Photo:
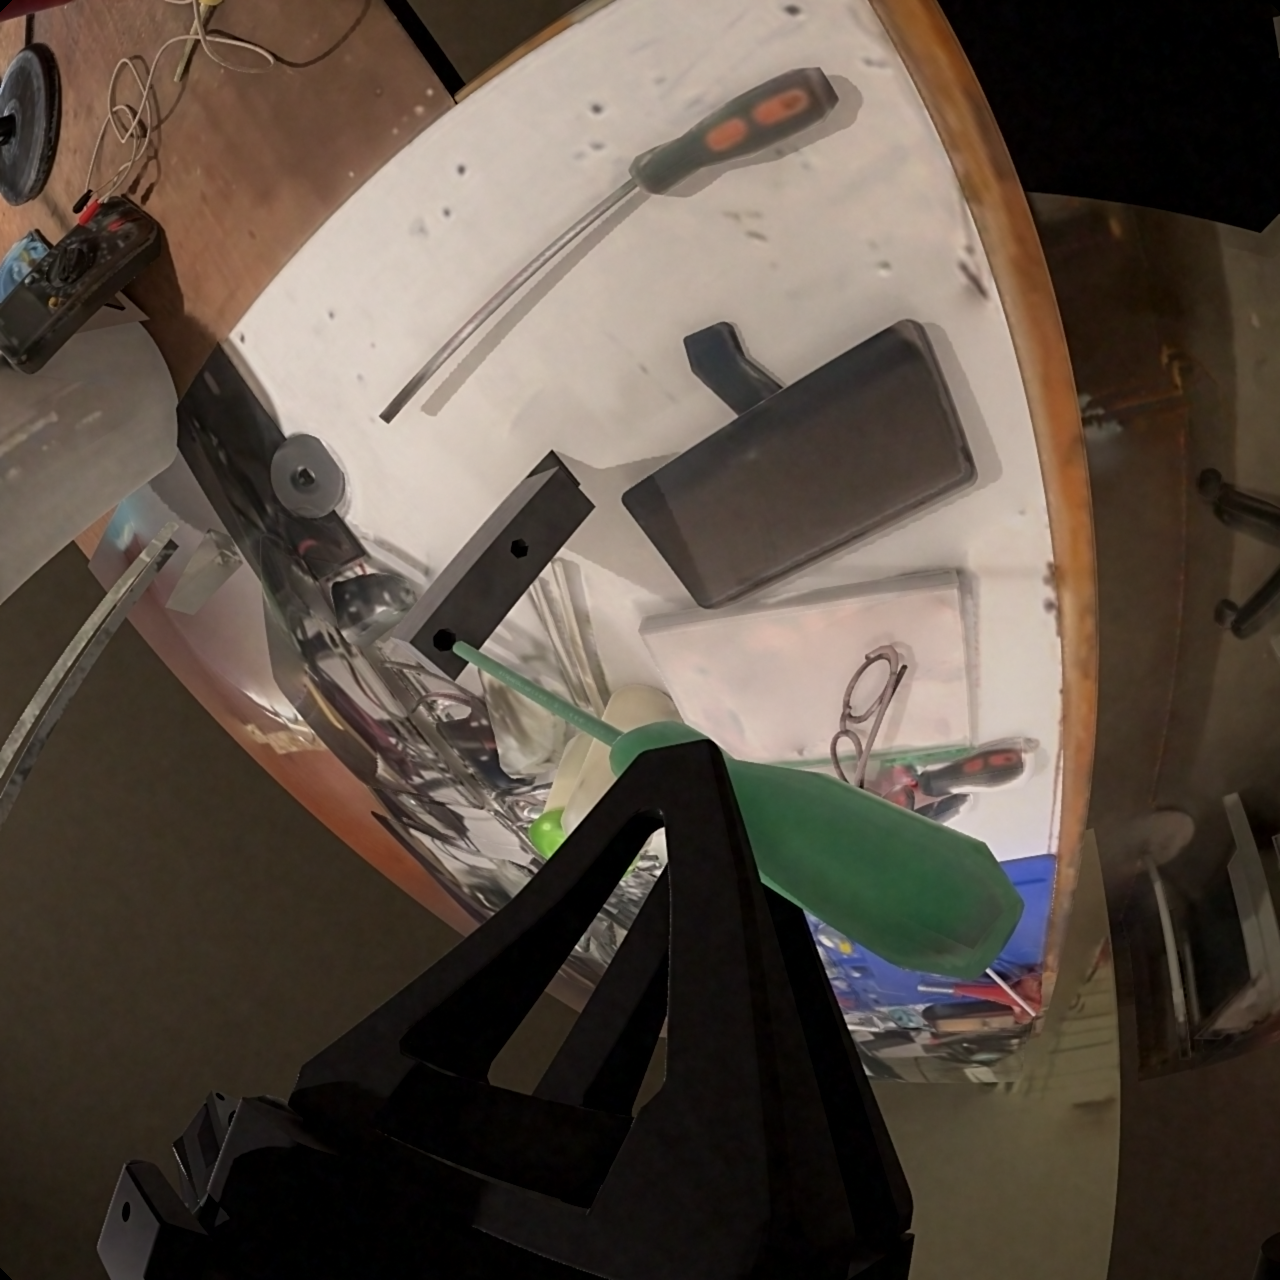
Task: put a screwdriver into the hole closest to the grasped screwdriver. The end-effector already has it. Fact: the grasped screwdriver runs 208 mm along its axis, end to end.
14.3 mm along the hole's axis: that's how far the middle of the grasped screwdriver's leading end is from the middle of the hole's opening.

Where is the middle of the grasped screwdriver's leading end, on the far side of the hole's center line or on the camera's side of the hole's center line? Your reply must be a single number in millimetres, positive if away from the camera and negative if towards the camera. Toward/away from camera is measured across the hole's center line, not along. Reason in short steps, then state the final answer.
Leading end at (458, 647), hole at (444, 639)
Gap along the axis ≈ 14.3 mm
Pushed straight in, it lands at (448, 644)
Its miss has a component of 4.7 px away from the camera
Scale that way ≈ 2.31 px/mm
Offset = 4.7 / 2.31 = 2.0 mm
Answer: 2.0
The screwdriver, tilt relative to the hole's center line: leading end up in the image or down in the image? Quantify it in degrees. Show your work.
Leading end at (458, 647)
50 mm back along its center line: (505, 676)
If it were straight, that would be at (507, 659)
The difference has a component of 17.0 px down in the image
At about 3.17 px/mm, that's 17.0 / 3.17 = 5.4 mm
Its rear end leans asin(5.4 / 50) = 6° that way, so its leading end points up in the image
Answer: Up, 6°
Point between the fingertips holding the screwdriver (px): (705, 783)
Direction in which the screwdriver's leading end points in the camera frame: [-0.56, -0.18, 0.81]
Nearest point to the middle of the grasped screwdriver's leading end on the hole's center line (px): (455, 642)
